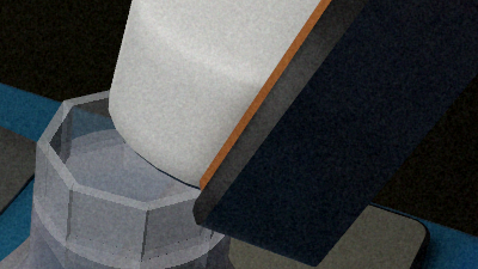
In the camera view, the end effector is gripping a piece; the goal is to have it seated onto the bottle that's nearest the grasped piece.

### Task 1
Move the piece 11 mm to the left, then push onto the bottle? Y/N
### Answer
No. Tilt the piece's rear end 8 deg to the left and 5 deg toward the viewer, pivoting on its lower end. Then make that move, and guide it straight on.

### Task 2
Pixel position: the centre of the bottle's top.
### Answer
(138,144)

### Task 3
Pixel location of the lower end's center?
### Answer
(228,133)

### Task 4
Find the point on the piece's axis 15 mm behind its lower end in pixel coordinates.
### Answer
(262,23)

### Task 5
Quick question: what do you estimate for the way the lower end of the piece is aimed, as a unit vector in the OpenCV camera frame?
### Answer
[-0.20, 0.76, 0.62]

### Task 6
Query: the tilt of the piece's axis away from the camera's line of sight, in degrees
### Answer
59 deg

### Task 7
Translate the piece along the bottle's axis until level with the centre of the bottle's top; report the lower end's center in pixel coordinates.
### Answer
(225,158)
